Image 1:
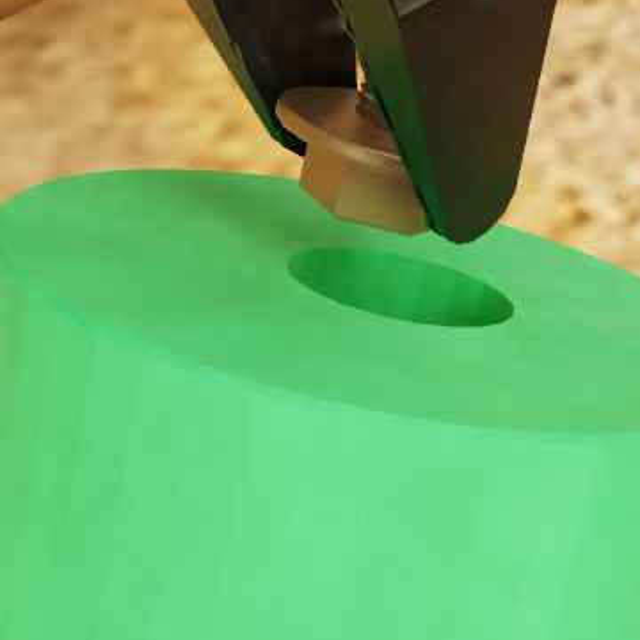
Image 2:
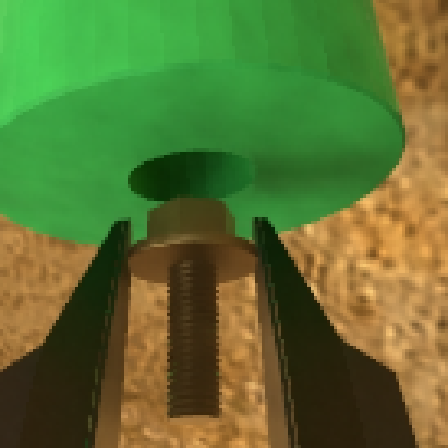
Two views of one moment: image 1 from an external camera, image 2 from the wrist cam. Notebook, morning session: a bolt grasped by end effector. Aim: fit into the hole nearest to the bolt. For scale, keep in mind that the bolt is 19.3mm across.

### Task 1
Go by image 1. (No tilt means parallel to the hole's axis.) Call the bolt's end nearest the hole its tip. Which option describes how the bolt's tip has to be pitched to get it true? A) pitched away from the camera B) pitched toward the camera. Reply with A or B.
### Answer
B
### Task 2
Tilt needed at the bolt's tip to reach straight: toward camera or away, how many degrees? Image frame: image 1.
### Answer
Toward, 3°
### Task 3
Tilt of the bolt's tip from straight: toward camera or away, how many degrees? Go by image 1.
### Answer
Away, 3°
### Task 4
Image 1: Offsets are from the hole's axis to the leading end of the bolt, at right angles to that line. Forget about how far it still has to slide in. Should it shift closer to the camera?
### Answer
No
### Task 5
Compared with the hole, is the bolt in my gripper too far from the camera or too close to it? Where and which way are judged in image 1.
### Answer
It's too close to the camera.
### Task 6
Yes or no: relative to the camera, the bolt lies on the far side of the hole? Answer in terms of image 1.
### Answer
No
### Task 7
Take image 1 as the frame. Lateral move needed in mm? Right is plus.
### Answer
4 mm
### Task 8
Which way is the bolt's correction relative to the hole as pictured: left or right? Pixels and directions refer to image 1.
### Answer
Right
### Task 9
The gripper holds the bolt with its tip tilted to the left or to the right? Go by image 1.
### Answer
The tip is tilted to the left.
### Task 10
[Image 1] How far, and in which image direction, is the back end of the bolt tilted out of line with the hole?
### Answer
2° to the right
